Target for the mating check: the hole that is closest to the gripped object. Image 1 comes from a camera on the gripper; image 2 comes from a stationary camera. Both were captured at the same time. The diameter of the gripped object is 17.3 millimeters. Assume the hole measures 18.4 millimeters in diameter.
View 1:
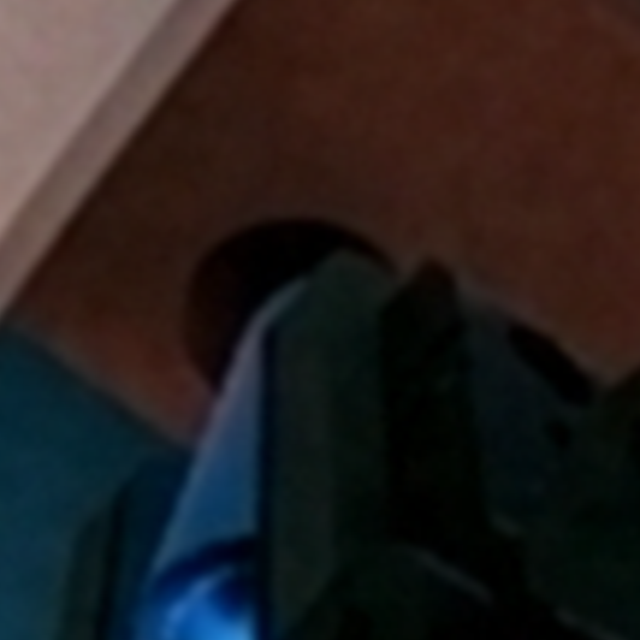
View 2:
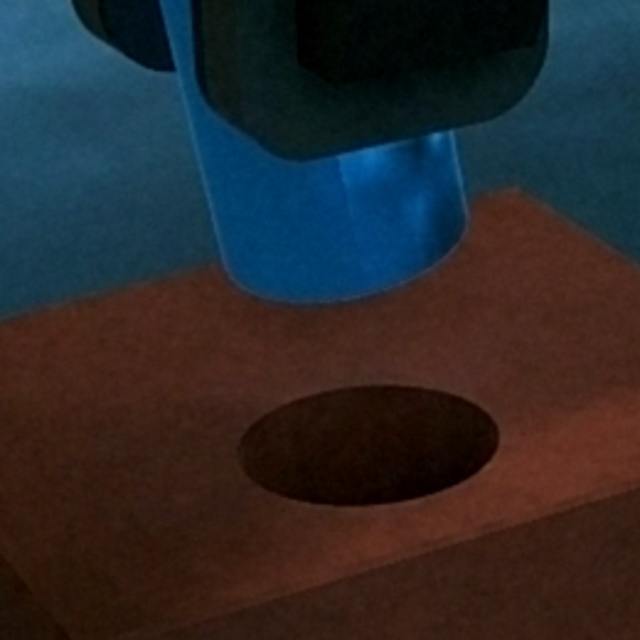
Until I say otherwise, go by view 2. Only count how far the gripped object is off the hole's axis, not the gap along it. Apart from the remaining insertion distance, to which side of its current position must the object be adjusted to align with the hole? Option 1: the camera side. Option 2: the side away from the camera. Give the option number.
1

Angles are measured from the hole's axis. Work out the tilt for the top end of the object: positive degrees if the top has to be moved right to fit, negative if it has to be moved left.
+7°

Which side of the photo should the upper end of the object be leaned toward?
The right.

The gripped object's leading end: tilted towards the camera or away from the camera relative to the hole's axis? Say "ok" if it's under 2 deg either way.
away

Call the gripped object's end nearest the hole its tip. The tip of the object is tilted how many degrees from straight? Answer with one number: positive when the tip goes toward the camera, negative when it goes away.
-4°
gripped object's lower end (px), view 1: (358, 376)
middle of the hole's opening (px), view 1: (296, 322)
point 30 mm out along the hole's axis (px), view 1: (281, 542)
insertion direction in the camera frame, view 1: [0.06, -0.33, 0.94]
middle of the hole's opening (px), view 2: (368, 443)
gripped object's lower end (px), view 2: (346, 242)
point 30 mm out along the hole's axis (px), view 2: (336, 32)
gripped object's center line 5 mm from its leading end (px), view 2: (332, 178)
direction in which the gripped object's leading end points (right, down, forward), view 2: [0.18, 0.82, 0.54]
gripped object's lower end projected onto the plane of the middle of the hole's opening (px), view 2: (359, 407)
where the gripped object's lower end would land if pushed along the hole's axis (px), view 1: (359, 291)
